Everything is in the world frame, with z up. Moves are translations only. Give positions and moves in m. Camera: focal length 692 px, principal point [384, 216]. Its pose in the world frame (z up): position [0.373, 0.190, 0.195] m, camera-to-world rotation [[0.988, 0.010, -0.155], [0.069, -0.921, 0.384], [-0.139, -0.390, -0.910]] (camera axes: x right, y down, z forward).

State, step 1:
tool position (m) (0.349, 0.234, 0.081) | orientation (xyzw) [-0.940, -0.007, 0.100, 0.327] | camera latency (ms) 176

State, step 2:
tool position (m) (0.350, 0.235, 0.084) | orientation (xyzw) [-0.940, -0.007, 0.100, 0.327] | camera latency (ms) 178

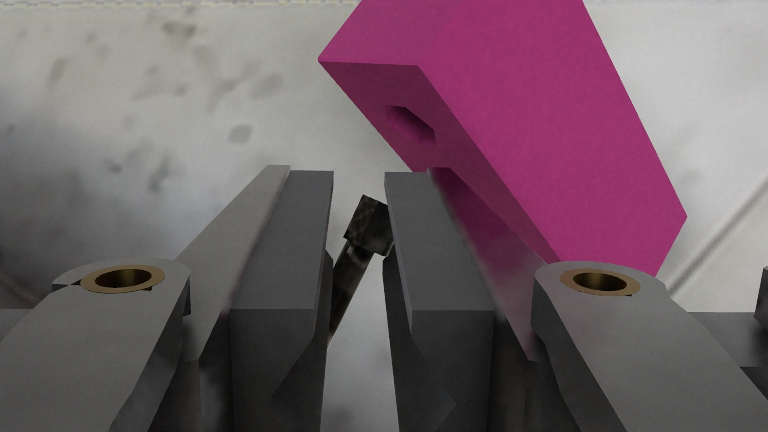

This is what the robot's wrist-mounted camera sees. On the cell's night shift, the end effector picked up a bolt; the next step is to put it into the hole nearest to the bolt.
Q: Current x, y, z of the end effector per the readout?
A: (0.350, 0.235, 0.084)
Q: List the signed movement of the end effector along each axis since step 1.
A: (0.001, 0.001, 0.003)
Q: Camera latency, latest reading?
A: 178 ms
